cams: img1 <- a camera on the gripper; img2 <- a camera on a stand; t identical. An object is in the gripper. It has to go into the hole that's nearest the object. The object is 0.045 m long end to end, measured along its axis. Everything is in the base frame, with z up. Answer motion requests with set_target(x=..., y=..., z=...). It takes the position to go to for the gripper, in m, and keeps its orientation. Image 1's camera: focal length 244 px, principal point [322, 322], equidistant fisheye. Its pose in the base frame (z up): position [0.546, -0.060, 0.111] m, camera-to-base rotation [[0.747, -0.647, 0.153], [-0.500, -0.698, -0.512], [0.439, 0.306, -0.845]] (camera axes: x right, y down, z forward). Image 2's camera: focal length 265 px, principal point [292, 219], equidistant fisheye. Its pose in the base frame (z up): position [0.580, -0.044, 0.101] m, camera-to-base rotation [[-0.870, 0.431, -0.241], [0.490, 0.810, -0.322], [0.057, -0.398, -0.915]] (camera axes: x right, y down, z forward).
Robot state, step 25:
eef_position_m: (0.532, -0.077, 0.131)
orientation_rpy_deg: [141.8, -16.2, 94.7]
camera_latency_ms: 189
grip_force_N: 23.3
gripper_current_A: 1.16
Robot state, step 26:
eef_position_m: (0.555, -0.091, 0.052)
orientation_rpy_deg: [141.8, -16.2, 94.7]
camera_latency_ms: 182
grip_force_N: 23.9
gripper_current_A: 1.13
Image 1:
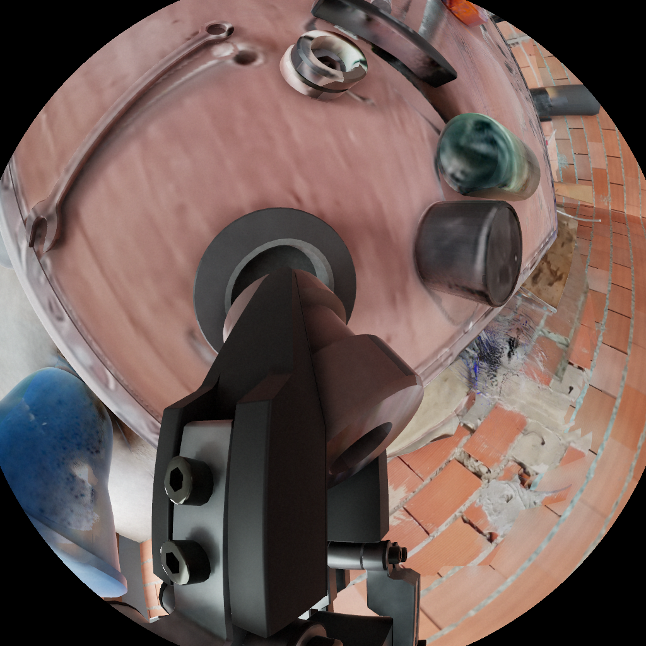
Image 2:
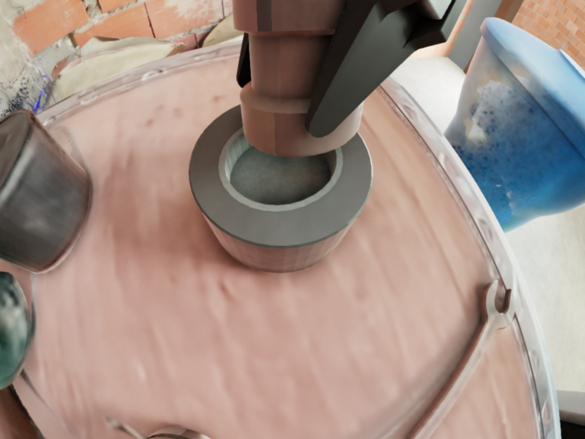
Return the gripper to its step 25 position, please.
set_target(x=0.532, y=-0.077, z=0.131)

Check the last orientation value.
[141.8, -16.2, 94.7]

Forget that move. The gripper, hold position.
set_target(x=0.555, y=-0.091, z=0.052)

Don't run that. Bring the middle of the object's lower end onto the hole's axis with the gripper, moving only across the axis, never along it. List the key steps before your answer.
Now at (0.555, -0.091, 0.052)
Move by (0.007, 0.001, 0.000)
x: 0.555 + 0.007 = 0.562
y: -0.091 + 0.001 = -0.090
z: 0.052 + 0.000 = 0.052
Answer: set_target(x=0.562, y=-0.090, z=0.052)
